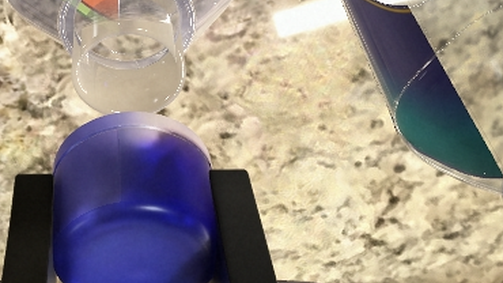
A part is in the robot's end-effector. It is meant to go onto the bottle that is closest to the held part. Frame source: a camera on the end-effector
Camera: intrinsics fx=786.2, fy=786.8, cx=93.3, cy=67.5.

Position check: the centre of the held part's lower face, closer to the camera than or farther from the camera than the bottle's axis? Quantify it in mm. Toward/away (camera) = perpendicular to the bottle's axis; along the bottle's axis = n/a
3 mm farther
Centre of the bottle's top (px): (128, 74)
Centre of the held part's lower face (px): (131, 170)
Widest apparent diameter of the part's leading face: 158 px
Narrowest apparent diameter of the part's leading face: 113 px
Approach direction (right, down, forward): [0.01, -0.60, 0.80]
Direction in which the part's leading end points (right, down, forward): [0.00, -0.60, 0.80]
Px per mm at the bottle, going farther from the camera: 3.6
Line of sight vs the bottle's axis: 38°
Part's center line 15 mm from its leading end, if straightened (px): (133, 229)
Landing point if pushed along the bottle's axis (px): (128, 84)
